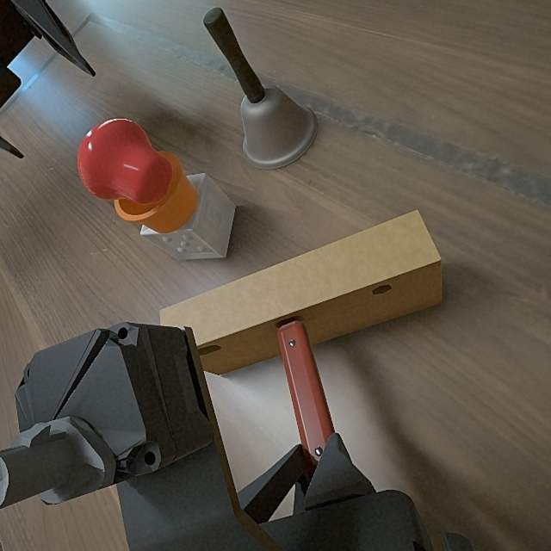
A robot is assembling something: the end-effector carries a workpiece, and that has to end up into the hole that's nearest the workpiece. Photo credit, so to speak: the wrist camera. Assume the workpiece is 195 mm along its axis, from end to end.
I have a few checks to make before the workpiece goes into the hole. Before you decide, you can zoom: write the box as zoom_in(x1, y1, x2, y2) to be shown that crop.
zoom_in(210, 310, 360, 460)
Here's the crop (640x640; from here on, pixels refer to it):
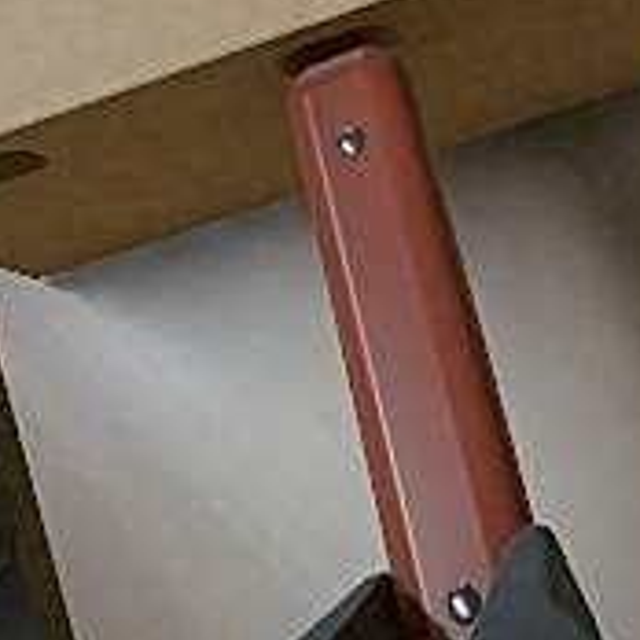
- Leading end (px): (343, 63)
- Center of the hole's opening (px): (337, 50)
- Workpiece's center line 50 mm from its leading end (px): (434, 429)
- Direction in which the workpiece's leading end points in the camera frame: [-0.20, -0.80, 0.57]
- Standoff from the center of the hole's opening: 3.6 mm
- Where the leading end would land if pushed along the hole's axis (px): (337, 40)
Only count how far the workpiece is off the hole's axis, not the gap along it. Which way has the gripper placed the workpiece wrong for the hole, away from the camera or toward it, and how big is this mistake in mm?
Toward the camera, 4.0 mm.
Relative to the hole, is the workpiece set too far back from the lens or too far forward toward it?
Too far forward toward the lens, 4.0 mm.
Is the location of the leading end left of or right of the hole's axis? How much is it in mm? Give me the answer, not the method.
Right, 0.4 mm
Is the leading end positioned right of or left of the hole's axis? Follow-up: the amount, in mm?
Right, 0.4 mm
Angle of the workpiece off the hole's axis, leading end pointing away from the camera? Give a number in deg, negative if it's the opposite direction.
6
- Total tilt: 7°
